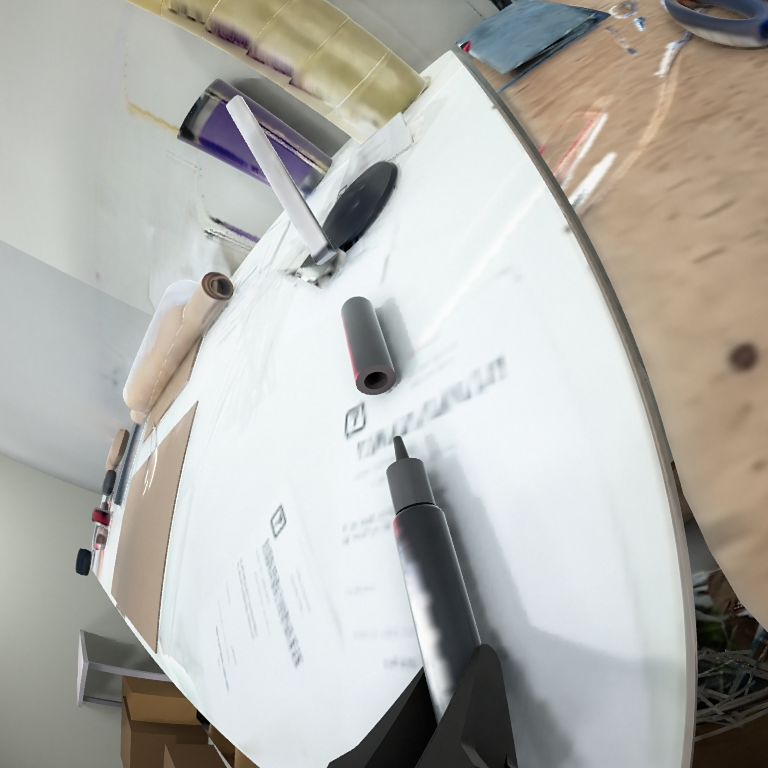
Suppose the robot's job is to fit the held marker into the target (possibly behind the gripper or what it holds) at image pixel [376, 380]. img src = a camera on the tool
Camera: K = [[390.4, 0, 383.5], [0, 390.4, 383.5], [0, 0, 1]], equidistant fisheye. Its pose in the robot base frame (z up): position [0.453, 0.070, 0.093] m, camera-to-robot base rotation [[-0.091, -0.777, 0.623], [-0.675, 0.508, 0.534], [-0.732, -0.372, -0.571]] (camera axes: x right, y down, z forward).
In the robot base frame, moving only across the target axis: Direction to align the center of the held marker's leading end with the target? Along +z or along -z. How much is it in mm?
-z, 0.5 mm
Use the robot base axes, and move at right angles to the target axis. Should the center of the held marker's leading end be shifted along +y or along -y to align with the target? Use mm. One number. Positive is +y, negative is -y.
2.5
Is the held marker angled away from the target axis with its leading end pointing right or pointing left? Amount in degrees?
right, 1 deg
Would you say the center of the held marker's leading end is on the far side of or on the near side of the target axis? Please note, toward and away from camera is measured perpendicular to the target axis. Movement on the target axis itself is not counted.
near side
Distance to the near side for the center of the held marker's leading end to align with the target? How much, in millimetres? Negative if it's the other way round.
-2.0
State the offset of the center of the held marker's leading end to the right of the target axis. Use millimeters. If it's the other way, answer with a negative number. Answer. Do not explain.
1.7
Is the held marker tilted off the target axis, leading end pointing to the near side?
no
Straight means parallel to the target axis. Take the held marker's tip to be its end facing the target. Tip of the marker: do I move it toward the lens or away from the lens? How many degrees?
Toward the lens, 3°
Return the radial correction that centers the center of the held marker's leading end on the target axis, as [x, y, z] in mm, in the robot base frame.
[-0.4, 2.5, -0.5]
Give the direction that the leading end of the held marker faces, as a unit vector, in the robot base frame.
[0.99, 0.16, -0.04]
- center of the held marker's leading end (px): (397, 437)
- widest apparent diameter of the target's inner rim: 24 px
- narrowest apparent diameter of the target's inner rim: 17 px
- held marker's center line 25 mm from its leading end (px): (414, 505)
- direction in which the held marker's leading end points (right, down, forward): [-0.17, -0.67, 0.72]
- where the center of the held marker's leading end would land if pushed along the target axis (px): (379, 375)
